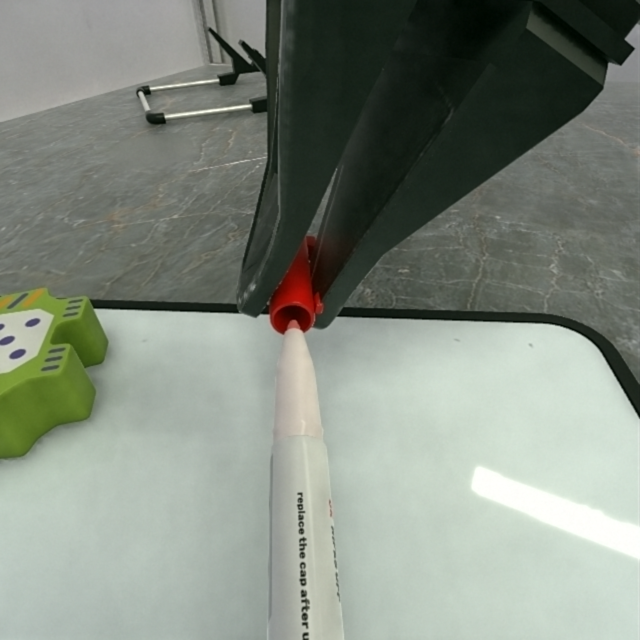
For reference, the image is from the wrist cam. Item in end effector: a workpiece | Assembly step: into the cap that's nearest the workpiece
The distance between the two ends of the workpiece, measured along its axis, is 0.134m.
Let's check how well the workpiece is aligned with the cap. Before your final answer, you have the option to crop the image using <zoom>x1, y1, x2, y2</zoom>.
<zoom>220, 270, 390, 440</zoom>
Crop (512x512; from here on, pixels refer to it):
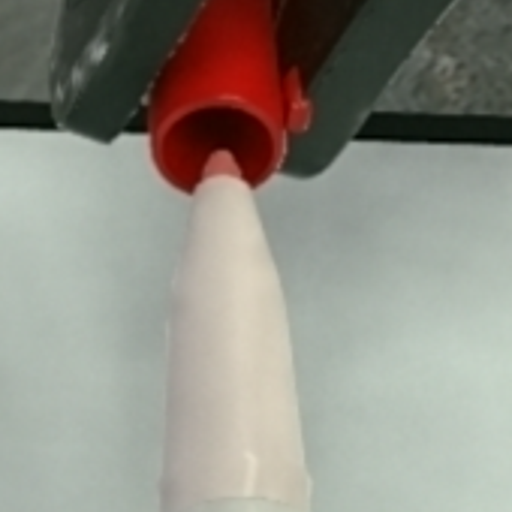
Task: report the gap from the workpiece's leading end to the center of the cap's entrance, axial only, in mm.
0.4
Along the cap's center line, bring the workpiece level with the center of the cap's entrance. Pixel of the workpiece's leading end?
(221, 152)
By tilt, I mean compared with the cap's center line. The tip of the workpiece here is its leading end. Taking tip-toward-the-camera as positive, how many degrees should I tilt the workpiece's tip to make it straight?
-4 degrees
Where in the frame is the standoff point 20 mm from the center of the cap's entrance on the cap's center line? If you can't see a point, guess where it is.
(229, 346)
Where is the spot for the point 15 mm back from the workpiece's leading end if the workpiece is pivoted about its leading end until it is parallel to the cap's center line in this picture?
(230, 296)
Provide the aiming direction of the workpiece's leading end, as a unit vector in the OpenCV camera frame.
[-0.07, -0.69, 0.72]
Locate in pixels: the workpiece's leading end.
(221, 155)
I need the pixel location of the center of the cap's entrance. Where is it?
(217, 150)
